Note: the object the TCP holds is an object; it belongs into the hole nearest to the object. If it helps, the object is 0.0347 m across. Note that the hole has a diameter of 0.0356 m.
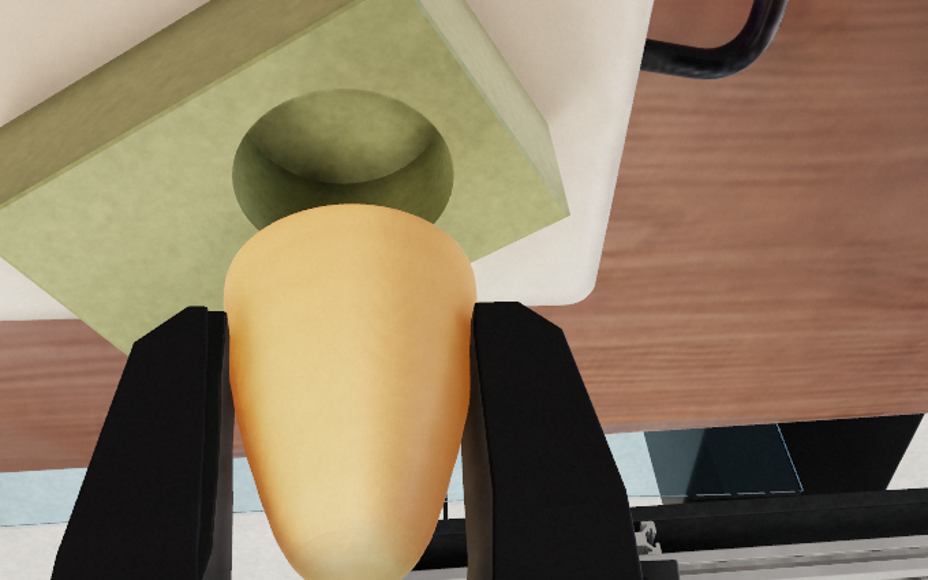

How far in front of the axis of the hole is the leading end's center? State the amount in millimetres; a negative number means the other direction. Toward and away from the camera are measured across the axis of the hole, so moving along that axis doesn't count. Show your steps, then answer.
Leading end at [352, 289], hole at [344, 180]
Gap along the axis ≈ 29.1 mm
Pushed straight in, it lands at [348, 159]
Its miss has a component of 21.0 px toward the viewer
Scale that way ≈ 4.88 px/mm
Offset = 21.0 / 4.88 = 4.3 mm
Final answer: 4.3
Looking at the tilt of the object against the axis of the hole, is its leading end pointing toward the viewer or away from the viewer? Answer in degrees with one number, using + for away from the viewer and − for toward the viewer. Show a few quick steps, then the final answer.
If it were straight, the object would be seen about 45° from end-on
It's seen about 49° from end-on
Its rear end leans 49 - 45 = 4° away from the viewer, so its leading end points toward the viewer
Final answer: -4
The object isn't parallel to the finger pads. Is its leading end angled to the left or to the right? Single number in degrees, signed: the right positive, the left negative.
0
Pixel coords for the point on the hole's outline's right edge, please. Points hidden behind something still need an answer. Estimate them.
[454, 178]
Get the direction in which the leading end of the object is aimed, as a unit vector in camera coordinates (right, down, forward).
[-0.09, -0.73, 0.68]
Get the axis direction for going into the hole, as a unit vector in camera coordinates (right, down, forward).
[-0.10, -0.69, 0.72]
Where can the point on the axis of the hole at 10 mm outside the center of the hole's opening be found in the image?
[345, 221]
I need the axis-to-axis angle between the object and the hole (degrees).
3°
